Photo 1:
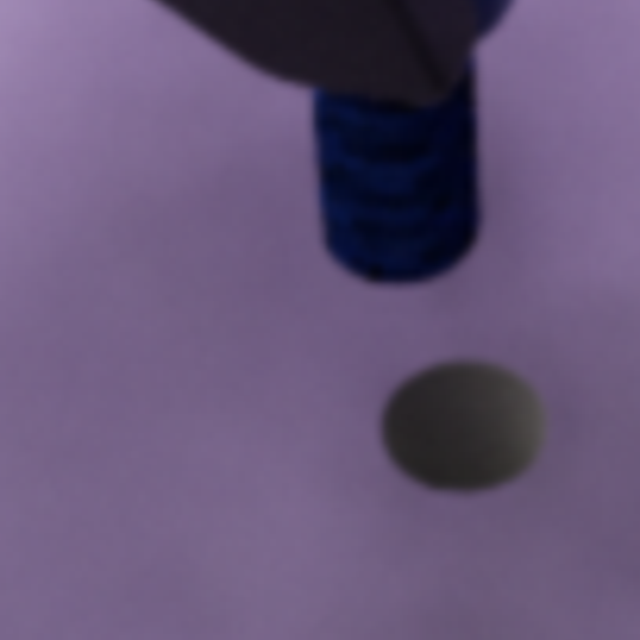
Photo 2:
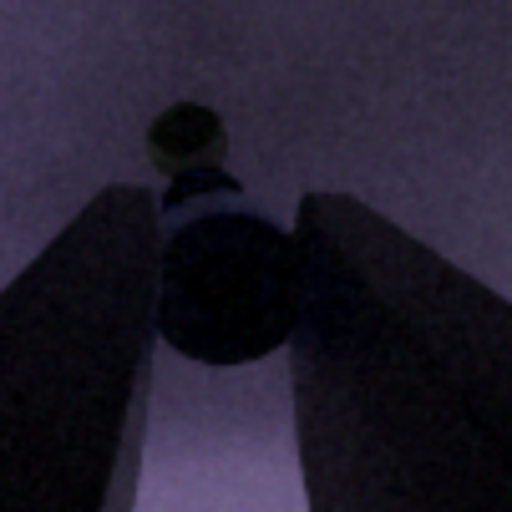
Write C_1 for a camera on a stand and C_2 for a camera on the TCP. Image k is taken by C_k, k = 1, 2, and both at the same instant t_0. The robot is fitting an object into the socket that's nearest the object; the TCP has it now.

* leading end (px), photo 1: [402, 229]
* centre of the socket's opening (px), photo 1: [464, 425]
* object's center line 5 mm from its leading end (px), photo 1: [399, 169]
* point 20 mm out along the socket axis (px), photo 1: [453, 197]
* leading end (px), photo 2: [203, 204]
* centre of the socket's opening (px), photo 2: [187, 142]
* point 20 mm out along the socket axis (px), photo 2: [195, 185]
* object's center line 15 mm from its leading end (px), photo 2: [213, 246]
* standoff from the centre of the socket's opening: 17.4 mm
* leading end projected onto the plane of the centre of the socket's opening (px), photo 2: [195, 165]
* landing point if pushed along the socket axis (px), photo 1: [414, 425]
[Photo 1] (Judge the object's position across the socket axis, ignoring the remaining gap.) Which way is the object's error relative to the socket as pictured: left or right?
Left
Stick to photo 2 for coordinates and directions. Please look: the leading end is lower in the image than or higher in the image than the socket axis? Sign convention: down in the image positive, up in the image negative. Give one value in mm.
+2.6
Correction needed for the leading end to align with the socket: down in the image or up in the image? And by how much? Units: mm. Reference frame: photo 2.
2.6 mm up
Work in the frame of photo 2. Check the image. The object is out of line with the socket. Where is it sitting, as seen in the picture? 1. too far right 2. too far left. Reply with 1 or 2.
1
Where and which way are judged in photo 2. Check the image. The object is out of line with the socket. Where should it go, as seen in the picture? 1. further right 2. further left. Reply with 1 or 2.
2
